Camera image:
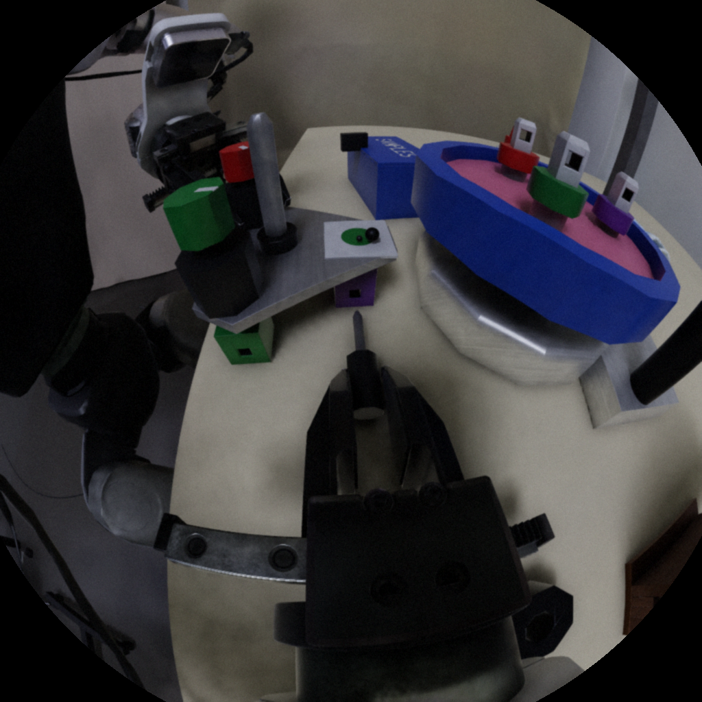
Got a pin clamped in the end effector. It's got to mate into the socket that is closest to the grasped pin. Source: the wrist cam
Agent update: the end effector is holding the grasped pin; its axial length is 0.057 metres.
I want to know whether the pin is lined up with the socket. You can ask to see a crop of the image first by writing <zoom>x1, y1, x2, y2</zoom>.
<zoom>290, 250, 390, 350</zoom>
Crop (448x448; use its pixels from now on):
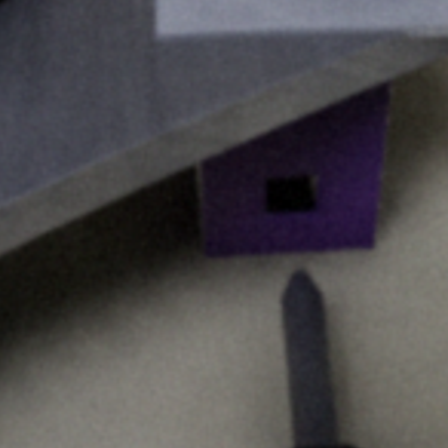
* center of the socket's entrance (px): [291, 198]
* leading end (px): [299, 274]
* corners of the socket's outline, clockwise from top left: [265, 181], [317, 177], [316, 214], [266, 217]
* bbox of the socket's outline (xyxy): [265, 177, 317, 217]
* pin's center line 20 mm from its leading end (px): [313, 410]
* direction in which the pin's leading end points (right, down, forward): [-0.06, -0.83, 0.56]
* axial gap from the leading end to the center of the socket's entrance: 10 mm
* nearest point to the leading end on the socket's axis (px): [300, 260]
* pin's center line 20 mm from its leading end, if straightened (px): [317, 411]
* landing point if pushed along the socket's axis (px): [291, 212]

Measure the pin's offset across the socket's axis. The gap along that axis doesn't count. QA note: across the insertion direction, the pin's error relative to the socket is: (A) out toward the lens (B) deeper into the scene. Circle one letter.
B

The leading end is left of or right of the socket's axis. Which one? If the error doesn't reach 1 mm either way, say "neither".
neither

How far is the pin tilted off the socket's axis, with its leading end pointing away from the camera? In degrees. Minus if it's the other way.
1
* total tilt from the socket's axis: 1°
